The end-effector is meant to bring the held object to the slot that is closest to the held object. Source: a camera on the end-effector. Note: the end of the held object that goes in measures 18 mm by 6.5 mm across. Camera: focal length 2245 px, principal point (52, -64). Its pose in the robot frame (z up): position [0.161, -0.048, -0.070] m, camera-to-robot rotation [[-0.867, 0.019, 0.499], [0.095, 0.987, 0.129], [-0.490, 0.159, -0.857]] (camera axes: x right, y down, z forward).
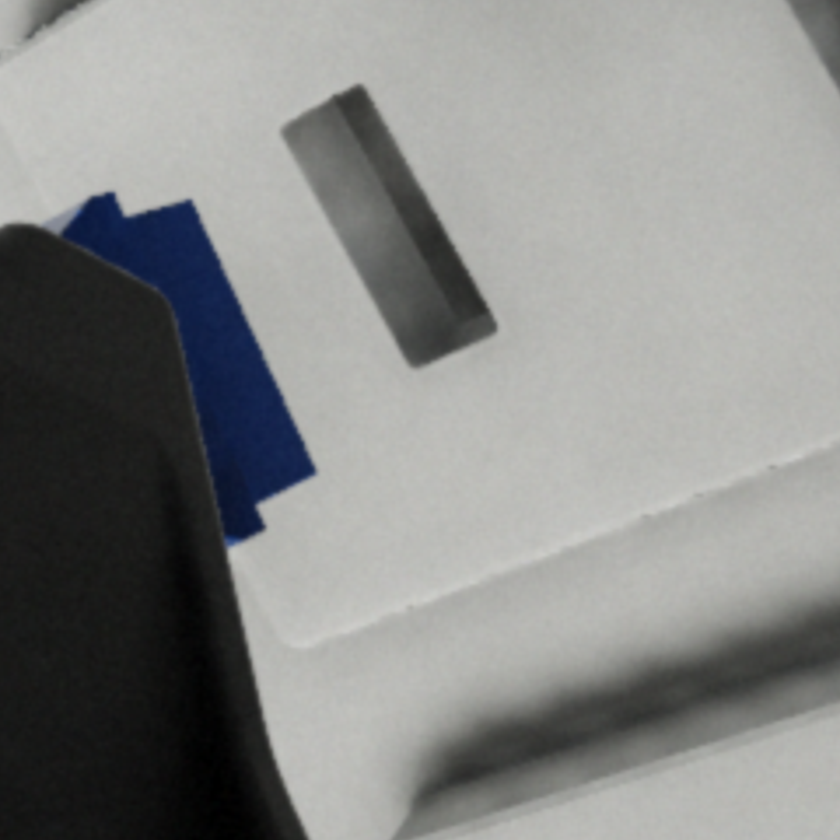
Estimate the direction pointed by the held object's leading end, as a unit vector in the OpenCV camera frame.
[0.57, -0.05, 0.82]
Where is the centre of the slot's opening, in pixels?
(386, 226)
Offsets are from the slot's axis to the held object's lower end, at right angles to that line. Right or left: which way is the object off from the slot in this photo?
It's off to the left.
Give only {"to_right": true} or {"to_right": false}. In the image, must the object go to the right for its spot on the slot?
{"to_right": true}
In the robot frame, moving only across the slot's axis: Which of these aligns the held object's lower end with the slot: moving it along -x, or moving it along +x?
-x
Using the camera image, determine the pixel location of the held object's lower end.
(213, 353)
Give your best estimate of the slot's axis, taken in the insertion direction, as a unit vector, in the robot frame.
[0.00, 0.00, -1.00]
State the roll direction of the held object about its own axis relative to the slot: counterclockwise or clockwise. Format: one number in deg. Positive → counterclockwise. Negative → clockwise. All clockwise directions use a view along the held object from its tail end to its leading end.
+0.3
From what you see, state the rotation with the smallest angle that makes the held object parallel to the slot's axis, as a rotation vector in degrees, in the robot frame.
[-7, -5, 0]
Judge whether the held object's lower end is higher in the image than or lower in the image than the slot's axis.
Lower
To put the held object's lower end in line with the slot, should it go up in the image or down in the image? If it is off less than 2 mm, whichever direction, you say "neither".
neither
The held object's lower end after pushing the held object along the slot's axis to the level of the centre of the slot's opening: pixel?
(362, 242)
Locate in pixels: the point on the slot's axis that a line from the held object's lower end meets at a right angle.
(239, 336)
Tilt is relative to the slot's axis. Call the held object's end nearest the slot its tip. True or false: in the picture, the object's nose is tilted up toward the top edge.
False
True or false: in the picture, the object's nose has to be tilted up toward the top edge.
True
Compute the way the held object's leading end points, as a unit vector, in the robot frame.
[-0.09, 0.11, -0.99]
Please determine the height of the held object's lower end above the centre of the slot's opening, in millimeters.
25 mm
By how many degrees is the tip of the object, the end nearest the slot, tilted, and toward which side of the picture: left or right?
5.8° to the right
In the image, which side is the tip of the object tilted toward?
Right
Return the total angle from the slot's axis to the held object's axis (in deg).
8.3°
